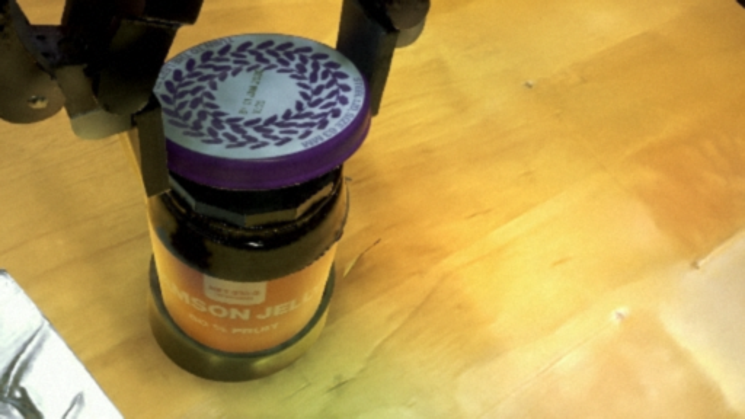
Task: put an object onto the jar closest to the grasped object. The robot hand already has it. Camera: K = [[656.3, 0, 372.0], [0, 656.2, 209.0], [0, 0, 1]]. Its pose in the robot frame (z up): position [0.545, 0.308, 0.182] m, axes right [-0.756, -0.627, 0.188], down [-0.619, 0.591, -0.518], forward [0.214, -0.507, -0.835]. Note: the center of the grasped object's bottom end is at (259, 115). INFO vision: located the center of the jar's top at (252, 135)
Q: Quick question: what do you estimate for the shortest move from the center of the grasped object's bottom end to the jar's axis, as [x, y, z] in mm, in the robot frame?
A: [4.3, -2.1, 0.0]
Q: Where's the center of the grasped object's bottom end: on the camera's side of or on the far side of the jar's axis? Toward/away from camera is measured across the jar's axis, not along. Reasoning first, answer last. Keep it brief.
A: Bottom at (259, 115), jar at (252, 135)
Gap along the axis ≈ 15.6 mm
Pushed straight on, it lands at (257, 146)
Its miss has a component of 11.2 px towards the camera
Scale that way ≈ 2.52 px/mm
Offset = 11.2 / 2.52 = 4.4 mm
Answer: Camera's side
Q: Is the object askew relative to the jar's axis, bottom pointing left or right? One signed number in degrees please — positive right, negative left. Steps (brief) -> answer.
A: Bottom at (259, 115)
10 mm back along its center line: (256, 87)
If it were straight, that would be at (261, 92)
The difference has a component of 5.0 px left
At about 3.57 px/mm, that's 5.0 / 3.57 = 1.4 mm
Its top leans asin(1.4 / 10) = 8° that way, so its bottom points right
Answer: 8
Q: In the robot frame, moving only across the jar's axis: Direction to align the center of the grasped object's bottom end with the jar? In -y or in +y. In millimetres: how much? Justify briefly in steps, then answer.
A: Move right ≈ -1.8 mm, along [-0.74, -0.67, 0.00]
Move away from the camera ≈ 4.4 mm, along [0.67, -0.74, 0.00]
y: -1.8 × -0.67 + 4.4 × -0.74 = -2.0 mm
Answer: -y, 2.0 mm
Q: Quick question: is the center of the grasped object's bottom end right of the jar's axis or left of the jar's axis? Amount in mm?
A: Right, 1.8 mm
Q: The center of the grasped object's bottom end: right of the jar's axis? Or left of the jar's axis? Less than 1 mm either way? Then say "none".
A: Right
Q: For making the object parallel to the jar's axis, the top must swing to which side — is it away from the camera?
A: No
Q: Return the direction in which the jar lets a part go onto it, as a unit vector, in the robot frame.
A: [0.00, 0.00, -1.00]
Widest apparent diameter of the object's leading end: 228 px
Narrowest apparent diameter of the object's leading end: 135 px
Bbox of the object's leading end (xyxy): [143, 55, 371, 191]
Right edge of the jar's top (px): (345, 142)
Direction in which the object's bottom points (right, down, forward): [-0.03, 0.71, 0.70]
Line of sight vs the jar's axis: 38 deg
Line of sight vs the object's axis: 54 deg
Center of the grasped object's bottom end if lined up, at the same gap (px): (254, 103)
